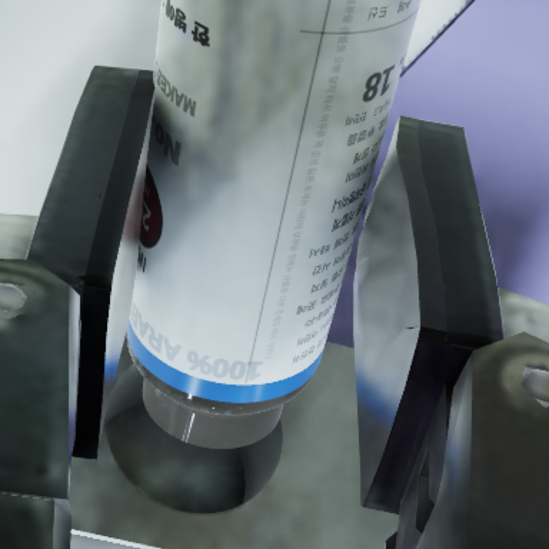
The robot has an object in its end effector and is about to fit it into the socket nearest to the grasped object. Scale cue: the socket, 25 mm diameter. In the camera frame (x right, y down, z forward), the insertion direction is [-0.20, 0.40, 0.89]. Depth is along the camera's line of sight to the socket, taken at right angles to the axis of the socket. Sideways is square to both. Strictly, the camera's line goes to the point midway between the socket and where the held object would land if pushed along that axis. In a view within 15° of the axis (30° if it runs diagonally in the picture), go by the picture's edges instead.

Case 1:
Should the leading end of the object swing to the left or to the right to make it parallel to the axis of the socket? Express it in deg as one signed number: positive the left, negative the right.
14

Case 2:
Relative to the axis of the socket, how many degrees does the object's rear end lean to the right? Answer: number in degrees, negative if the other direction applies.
-14

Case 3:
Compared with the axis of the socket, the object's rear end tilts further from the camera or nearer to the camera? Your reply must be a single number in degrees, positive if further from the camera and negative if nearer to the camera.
17

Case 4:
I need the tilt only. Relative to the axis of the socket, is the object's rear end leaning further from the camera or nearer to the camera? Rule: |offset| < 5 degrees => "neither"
further
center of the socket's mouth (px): (195, 427)
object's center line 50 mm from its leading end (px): (283, 29)
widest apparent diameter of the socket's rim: 181 px
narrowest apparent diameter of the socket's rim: 161 px
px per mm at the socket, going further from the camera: 6.5
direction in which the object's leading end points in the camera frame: [-0.11, 0.71, 0.70]
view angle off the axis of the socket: 27 degrees

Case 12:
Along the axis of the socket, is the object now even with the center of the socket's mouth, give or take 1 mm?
no
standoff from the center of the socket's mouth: 9.8 mm
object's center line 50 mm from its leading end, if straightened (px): (348, 165)
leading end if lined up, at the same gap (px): (212, 397)
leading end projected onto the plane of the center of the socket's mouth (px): (195, 427)
